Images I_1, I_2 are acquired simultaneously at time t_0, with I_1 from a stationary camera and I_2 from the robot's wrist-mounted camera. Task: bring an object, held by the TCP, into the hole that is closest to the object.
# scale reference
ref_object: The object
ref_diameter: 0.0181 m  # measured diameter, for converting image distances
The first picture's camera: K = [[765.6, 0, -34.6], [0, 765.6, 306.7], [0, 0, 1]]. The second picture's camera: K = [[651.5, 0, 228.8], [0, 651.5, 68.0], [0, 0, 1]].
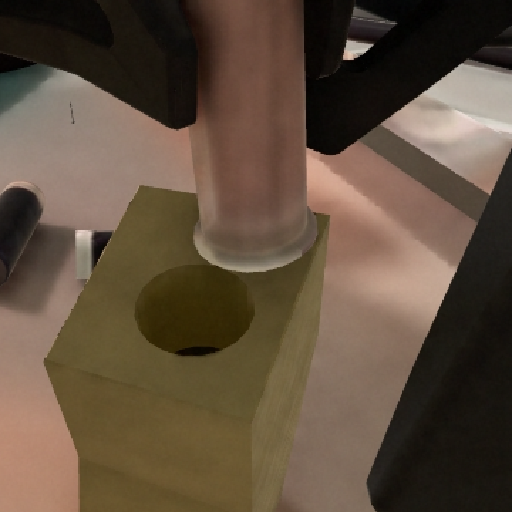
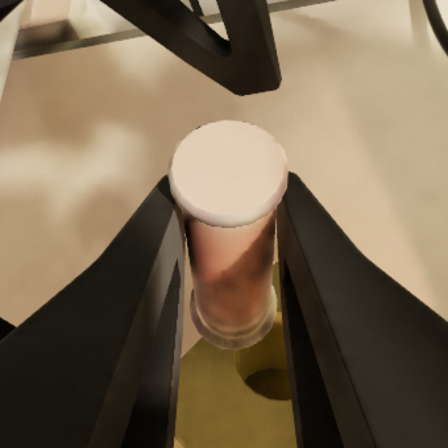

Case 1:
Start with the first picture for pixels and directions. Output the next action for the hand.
Swing the object's back end 2.4 degrees right and 8.9 degrees to the near side, pivoting on its leading end. Shift the object 10 mm left and 2 mm to the near side. Then slide it straight in.
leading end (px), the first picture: [254, 237]
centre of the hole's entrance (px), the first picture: [193, 308]
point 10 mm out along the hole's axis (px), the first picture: [189, 271]
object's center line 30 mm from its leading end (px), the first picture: [241, 63]
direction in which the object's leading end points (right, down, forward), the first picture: [0.29, 0.72, 0.63]
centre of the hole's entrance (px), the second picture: [279, 353]
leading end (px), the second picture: [233, 306]
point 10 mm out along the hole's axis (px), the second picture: [281, 329]
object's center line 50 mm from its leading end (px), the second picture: [228, 175]
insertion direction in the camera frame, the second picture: [0.00, 0.78, 0.62]
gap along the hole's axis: 16 mm
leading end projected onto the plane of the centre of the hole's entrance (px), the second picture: [233, 344]
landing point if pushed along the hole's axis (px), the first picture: [254, 297]
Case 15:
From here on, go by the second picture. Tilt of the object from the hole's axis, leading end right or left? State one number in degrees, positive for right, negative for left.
0.3
